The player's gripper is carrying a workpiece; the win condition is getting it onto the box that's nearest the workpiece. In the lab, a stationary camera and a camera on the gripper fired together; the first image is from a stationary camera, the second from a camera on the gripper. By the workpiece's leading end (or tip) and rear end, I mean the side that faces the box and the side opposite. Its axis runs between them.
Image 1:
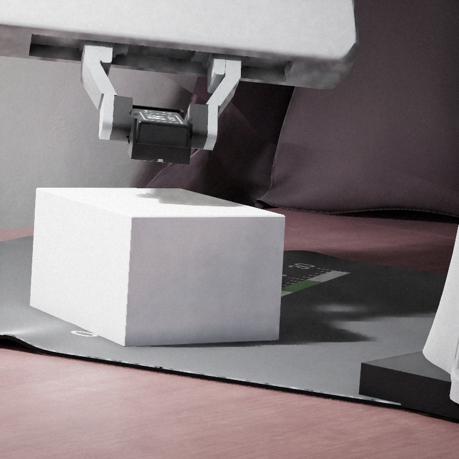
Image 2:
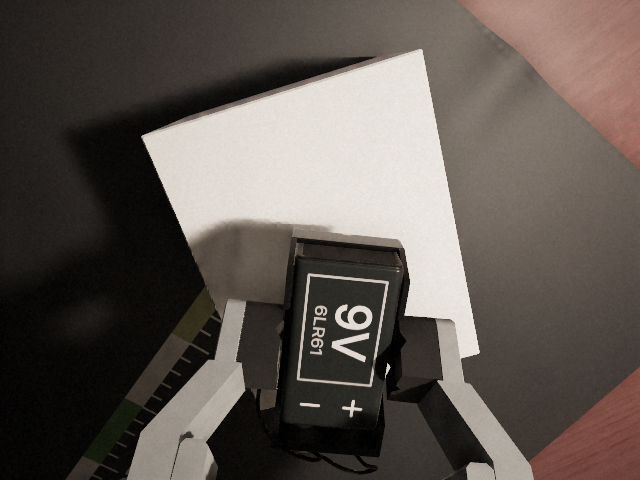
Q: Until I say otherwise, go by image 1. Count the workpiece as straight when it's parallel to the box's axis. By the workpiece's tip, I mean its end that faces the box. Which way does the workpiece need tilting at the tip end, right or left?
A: Right
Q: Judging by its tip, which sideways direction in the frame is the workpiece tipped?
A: Left
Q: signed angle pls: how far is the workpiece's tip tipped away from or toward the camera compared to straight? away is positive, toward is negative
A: +3.1°
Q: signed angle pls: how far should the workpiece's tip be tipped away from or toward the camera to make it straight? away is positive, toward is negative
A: -3.1°
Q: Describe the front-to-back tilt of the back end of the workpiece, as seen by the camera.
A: Leaning toward the camera
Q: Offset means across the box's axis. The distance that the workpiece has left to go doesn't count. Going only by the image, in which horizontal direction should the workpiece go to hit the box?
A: Rightward
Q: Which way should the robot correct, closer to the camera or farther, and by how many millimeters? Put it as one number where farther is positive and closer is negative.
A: -10.8 mm
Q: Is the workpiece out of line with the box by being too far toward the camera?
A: No
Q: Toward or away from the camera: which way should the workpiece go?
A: Toward the camera
